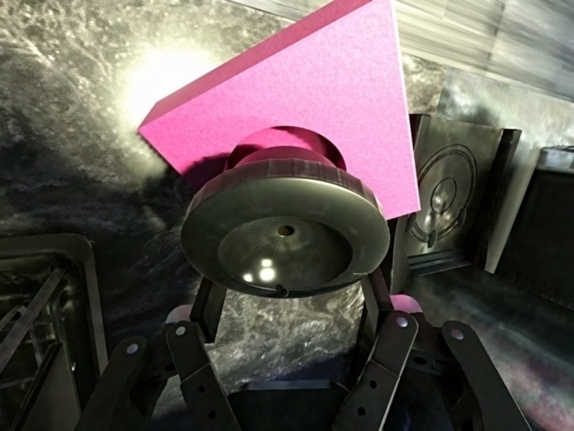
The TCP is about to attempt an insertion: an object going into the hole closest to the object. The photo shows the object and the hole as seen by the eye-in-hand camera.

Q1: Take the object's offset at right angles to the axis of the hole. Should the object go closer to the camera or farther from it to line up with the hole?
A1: Farther
